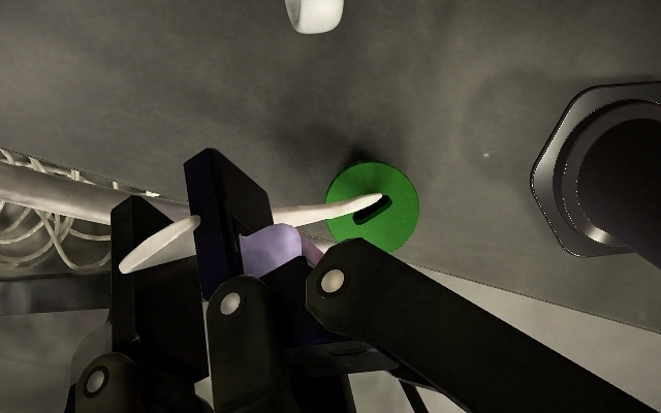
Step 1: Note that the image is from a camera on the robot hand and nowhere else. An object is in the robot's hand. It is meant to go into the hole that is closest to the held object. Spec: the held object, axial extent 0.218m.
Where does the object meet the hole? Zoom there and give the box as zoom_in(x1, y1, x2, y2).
zoom_in(340, 150, 450, 260)
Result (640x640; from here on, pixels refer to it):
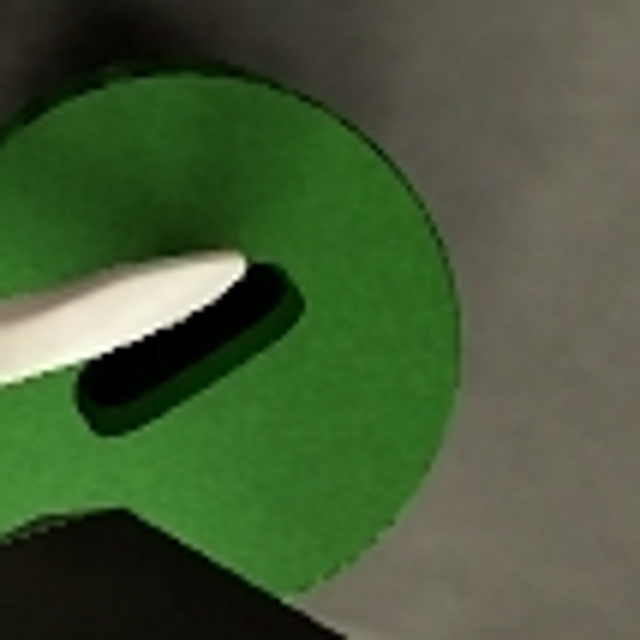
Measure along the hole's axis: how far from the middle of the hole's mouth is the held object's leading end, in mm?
Unclear from nearly end-on: roughly 0 to 15 mm. A look from the side would settle it.
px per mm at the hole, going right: 12.4
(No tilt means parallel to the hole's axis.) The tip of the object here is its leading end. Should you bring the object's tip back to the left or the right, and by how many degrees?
The left, 12.3°
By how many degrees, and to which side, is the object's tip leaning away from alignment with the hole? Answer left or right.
12.3 degrees, right
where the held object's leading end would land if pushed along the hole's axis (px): [205, 291]
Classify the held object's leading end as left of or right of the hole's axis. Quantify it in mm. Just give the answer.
1.6 mm right
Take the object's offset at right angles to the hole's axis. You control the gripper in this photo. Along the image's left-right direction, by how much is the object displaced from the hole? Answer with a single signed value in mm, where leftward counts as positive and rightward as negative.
-1.6 mm
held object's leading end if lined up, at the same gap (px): [185, 345]
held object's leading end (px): [205, 292]
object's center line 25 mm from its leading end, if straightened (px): [213, 305]
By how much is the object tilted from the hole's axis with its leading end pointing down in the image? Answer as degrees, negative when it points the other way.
0.0
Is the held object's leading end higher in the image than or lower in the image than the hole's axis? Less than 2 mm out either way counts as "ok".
higher
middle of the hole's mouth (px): [185, 344]
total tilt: 12.3°
